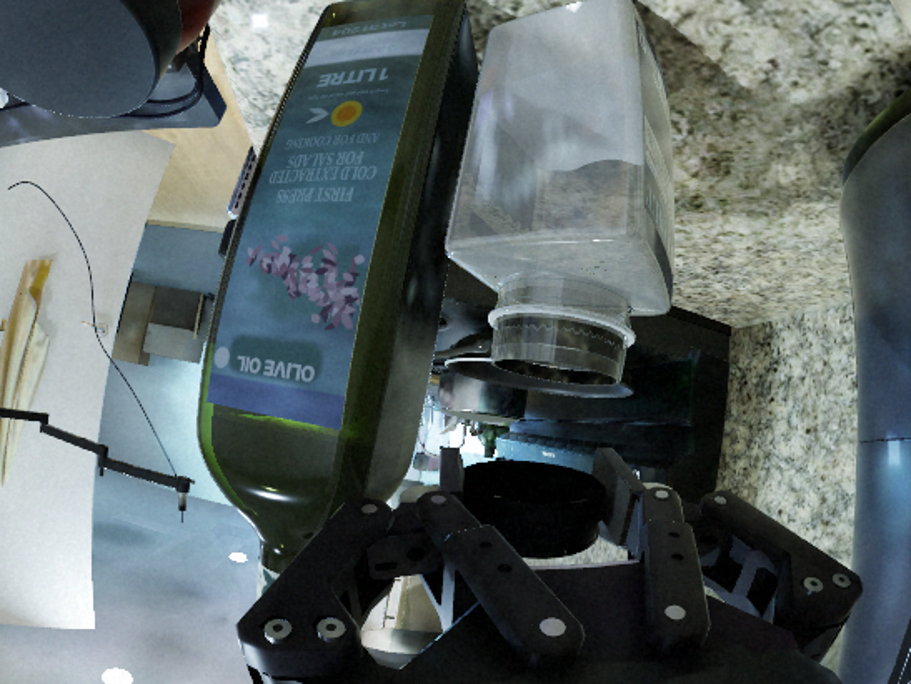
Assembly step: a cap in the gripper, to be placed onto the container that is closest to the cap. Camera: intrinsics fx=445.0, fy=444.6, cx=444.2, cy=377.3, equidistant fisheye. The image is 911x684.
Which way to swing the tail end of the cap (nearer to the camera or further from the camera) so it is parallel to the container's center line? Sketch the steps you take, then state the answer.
If it were straight, the cap would be seen about 95° from end-on
It's seen about 106° from end-on
Its tail end leans 106 - 95 = 11° further from the camera, so its leading end points nearer to the camera
Answer: nearer
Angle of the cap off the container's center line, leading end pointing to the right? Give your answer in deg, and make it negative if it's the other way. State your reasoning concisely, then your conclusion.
Leading end at [531, 478]
10 mm back along its center line: [528, 504]
If it were straight, that would be at [526, 505]
The difference has a component of 1.5 px to the right
At about 2.72 px/mm, that's 1.5 / 2.72 = 0.6 mm
Its tail end leans asin(0.6 / 10) = 3° that way, so its leading end points to the left
Answer: -3
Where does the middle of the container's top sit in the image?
[555, 374]
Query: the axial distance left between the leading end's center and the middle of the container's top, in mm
39.0 mm
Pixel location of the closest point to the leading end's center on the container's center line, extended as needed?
[538, 479]
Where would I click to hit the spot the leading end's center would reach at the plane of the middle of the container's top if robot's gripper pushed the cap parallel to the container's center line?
[548, 373]
